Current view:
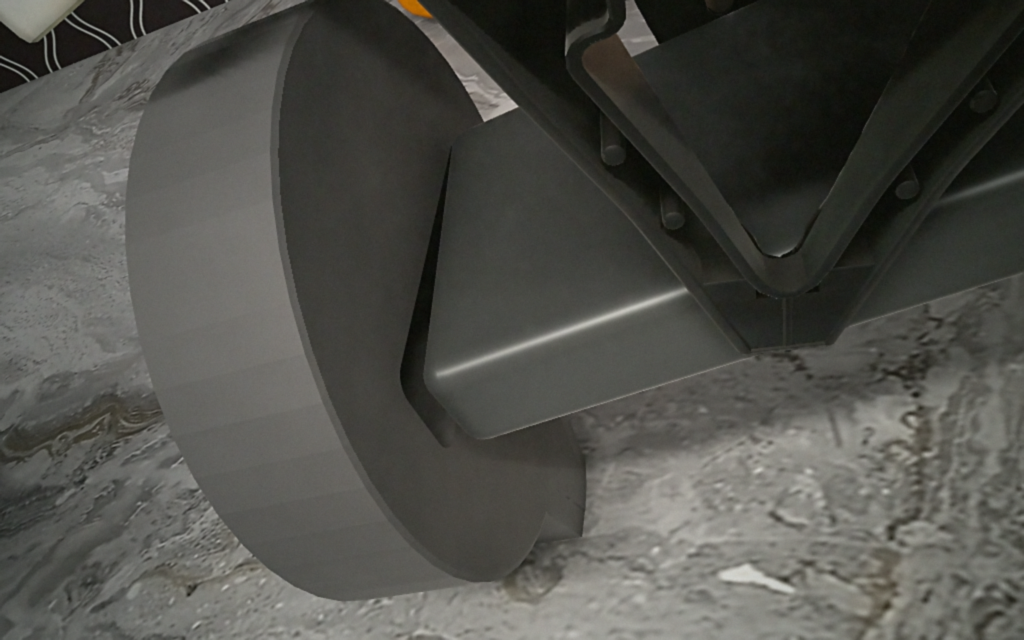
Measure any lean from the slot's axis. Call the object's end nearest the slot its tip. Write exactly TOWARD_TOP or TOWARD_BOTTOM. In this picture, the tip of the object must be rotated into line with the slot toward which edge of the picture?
TOWARD_TOP

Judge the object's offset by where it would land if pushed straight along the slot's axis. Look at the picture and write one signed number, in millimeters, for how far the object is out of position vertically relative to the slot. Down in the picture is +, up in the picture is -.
-0.7 mm

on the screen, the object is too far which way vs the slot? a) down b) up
b

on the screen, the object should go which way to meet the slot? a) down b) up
a

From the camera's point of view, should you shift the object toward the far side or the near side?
The far side

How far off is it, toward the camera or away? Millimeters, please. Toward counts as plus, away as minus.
+5.8 mm
